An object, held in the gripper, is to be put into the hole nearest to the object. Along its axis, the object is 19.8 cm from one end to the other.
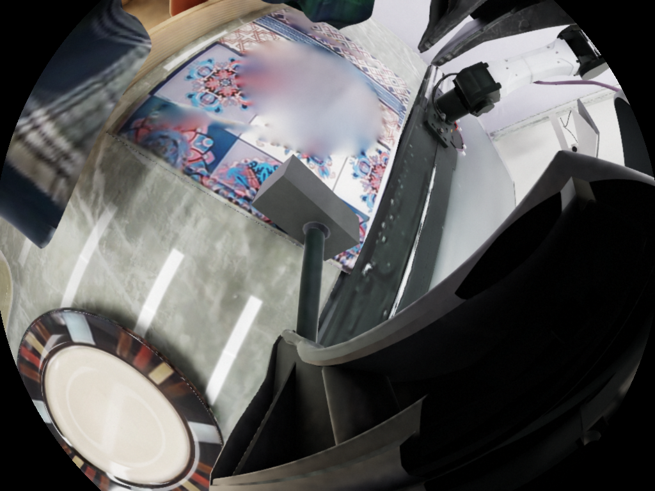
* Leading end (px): [315, 232]
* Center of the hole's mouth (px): [316, 231]
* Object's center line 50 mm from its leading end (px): [310, 290]
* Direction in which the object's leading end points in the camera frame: [0.02, -0.65, 0.76]
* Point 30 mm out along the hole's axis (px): [311, 266]
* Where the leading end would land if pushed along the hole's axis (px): [315, 230]
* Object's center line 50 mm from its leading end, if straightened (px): [305, 296]

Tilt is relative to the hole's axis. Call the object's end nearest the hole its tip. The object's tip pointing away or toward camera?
away

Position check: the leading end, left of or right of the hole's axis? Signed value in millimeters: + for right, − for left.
-1

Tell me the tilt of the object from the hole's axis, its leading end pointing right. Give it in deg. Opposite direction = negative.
-2

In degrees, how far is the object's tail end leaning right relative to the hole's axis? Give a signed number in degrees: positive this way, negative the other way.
2

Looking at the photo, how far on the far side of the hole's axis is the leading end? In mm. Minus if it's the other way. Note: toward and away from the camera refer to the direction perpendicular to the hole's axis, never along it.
0
